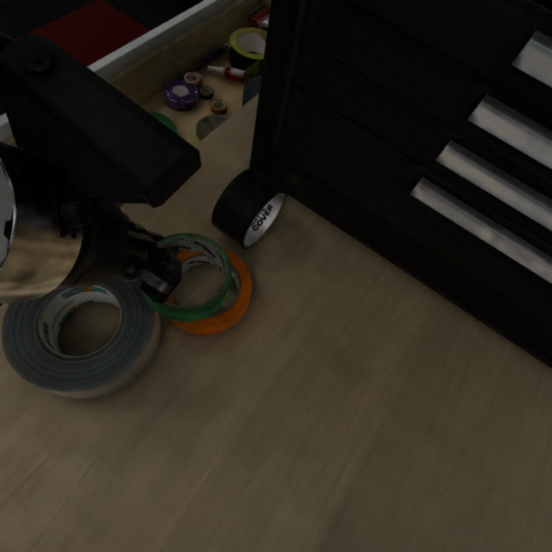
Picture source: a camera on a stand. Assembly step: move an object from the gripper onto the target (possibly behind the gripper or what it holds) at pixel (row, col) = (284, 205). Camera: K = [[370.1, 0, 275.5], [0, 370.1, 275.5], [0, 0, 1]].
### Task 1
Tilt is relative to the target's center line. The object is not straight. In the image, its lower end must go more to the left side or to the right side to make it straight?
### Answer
right
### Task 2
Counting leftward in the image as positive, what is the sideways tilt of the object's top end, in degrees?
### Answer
-3°
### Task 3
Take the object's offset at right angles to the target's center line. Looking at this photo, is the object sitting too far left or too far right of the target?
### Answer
It's sitting too far left.
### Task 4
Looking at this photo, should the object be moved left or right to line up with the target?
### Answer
It should be moved right.
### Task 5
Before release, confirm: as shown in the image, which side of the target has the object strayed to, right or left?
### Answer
Left
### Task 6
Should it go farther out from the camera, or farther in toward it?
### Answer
Farther out from the camera, 10 mm.
